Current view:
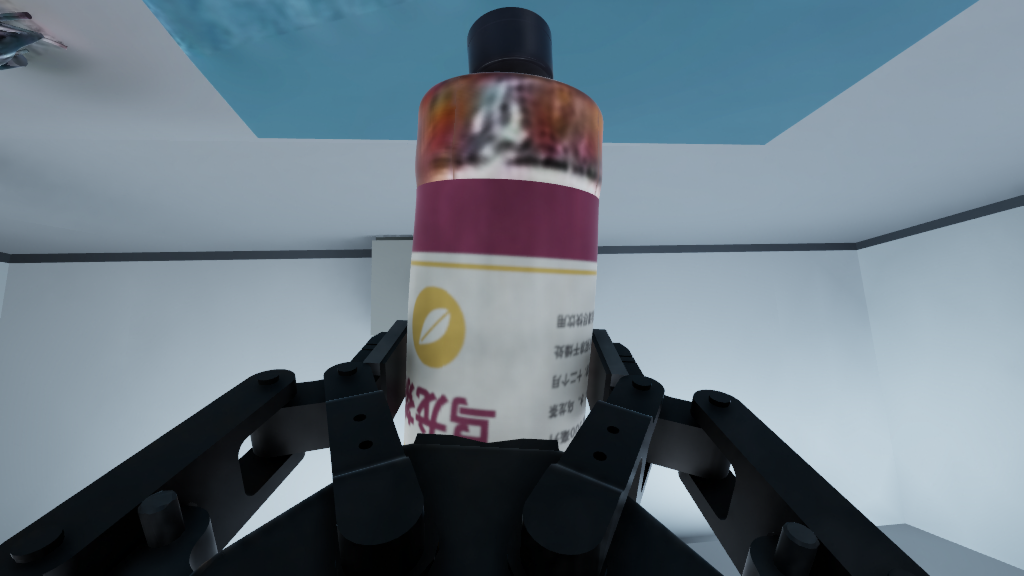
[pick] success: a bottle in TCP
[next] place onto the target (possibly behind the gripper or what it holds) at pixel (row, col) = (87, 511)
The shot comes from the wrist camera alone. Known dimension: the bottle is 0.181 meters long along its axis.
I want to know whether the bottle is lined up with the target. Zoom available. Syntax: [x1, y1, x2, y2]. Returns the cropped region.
[310, 0, 730, 420]
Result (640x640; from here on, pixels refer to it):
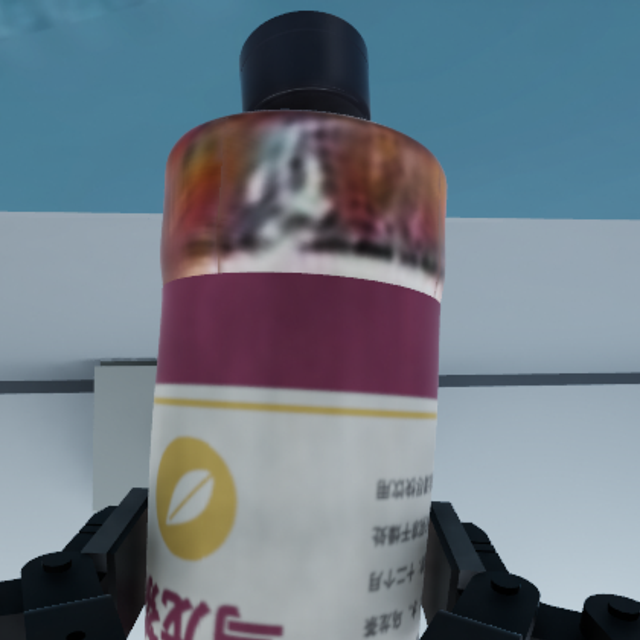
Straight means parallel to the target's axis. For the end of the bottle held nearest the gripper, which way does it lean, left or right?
left
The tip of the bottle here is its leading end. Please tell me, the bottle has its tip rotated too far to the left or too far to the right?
Too far to the right.
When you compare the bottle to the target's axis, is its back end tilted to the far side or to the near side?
far side
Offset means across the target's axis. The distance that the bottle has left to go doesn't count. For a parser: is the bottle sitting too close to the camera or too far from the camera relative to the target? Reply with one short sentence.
It is too close to the camera.
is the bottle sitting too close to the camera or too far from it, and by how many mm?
too close to the camera, 3.0 mm
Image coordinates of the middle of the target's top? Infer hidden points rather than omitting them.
(307, 133)
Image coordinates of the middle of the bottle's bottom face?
(307, 165)
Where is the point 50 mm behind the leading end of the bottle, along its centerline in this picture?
(294, 383)
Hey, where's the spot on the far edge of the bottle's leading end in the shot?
(311, 207)
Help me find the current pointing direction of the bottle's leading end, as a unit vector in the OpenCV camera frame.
[0.06, -1.00, -0.06]
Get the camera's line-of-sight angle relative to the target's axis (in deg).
55°
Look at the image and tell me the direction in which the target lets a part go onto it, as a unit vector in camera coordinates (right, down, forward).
[-0.04, -0.99, 0.16]
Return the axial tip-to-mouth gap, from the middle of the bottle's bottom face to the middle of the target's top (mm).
10.1 mm
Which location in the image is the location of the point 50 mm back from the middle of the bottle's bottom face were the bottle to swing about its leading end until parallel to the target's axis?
(316, 377)
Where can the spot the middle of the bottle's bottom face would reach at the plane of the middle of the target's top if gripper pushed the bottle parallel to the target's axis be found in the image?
(305, 125)
